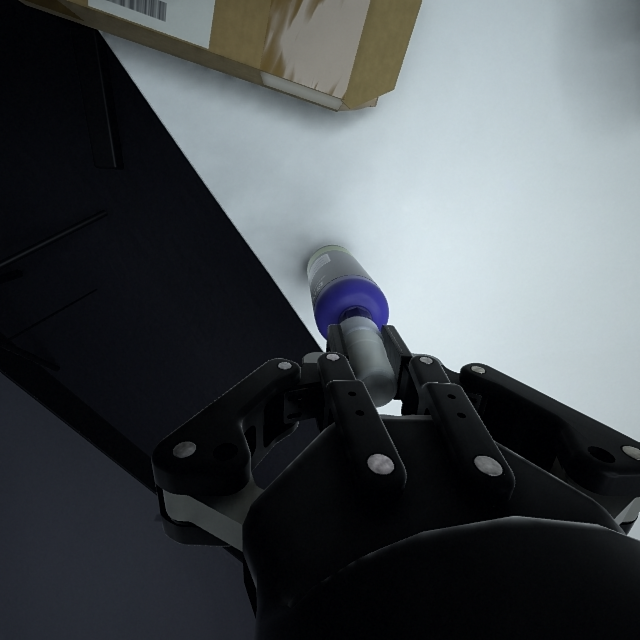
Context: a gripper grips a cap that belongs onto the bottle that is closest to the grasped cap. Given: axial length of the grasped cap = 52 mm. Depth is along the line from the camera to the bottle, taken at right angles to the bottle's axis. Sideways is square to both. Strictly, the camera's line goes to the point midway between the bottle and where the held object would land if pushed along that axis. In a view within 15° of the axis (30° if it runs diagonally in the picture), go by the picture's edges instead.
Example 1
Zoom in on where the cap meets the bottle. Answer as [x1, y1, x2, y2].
[260, 280, 400, 420]
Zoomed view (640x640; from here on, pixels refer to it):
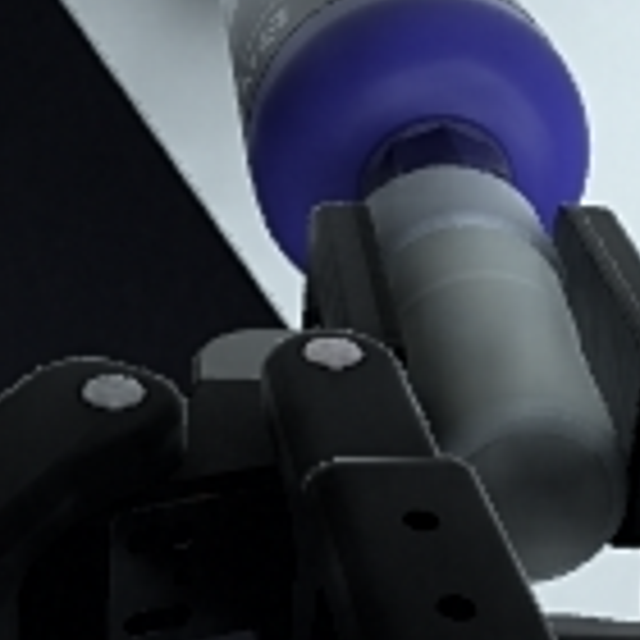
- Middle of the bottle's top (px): (450, 224)
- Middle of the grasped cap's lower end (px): (441, 262)
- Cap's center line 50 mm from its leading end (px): (525, 496)
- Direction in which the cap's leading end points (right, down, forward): [-0.05, -0.37, 0.93]
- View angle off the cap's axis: 26 degrees
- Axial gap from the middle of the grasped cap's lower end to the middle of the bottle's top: 0.0166 m
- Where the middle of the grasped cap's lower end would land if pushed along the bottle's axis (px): (418, 207)
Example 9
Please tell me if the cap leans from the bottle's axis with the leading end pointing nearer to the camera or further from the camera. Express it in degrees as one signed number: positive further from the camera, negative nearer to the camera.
1
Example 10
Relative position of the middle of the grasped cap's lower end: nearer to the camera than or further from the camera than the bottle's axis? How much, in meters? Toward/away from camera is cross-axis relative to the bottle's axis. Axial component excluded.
Nearer, 0.0041 m
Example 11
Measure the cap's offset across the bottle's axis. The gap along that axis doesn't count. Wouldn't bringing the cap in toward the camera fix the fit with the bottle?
No
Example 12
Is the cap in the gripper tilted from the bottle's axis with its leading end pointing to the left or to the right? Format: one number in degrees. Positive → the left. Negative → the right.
-1
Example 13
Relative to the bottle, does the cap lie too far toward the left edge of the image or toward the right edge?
It lies too far toward the left edge.
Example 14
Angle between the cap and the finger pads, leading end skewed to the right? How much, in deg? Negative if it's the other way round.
0
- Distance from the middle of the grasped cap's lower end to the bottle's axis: 0.0050 m
